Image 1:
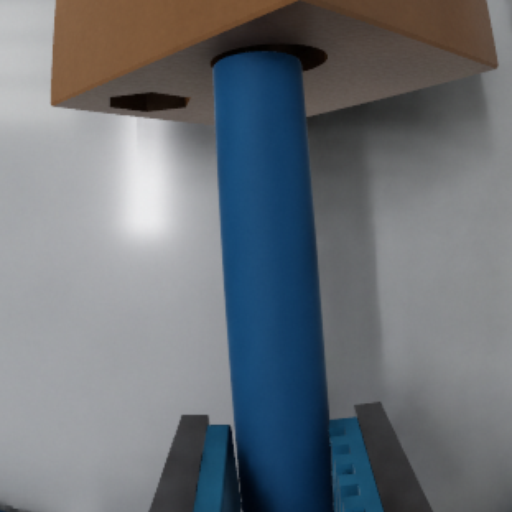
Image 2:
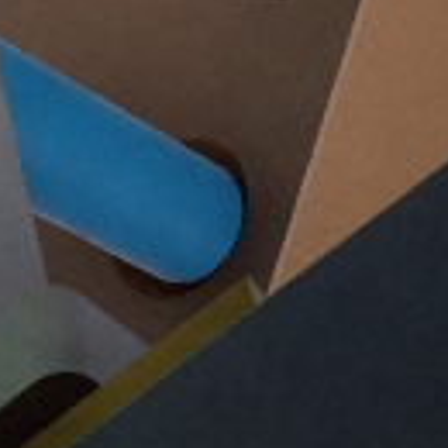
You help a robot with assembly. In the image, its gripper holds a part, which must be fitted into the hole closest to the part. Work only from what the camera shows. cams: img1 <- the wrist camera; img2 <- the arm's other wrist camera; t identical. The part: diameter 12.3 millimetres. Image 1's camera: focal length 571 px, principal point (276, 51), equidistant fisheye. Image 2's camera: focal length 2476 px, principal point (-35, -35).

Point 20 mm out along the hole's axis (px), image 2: (49, 142)
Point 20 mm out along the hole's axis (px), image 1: (278, 202)
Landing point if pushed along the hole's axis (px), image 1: (256, 57)
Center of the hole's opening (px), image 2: (177, 218)
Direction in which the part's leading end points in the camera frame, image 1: [-0.07, -0.94, 0.33]
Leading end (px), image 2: (192, 223)

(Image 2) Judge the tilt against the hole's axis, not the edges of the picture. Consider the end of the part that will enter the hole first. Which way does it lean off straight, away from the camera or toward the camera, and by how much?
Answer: Away from the camera, 2.0°

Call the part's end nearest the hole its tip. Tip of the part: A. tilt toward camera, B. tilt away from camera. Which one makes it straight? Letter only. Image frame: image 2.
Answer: A
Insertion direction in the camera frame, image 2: [0.65, 0.42, 0.63]
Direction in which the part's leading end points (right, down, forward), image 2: [0.64, 0.39, 0.66]

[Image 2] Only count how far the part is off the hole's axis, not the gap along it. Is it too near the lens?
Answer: Yes

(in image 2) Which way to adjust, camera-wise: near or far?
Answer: Far.
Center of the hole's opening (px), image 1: (268, 62)
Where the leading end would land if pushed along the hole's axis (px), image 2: (198, 227)

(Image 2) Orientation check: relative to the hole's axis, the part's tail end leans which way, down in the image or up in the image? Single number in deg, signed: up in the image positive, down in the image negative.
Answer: -1.3

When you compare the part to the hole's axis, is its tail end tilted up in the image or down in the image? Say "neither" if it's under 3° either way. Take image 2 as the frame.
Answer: neither
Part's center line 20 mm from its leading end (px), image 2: (65, 154)
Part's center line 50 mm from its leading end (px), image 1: (282, 430)
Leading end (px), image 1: (257, 64)

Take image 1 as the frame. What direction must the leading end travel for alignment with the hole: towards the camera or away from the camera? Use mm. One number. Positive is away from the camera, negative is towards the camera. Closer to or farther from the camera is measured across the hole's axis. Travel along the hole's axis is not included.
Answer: 2.6

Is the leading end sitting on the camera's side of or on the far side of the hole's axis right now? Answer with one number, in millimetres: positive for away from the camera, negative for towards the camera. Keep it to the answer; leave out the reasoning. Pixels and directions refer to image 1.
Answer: -2.6

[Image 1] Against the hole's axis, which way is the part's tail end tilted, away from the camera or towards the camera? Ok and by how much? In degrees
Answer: Towards, 2.3°
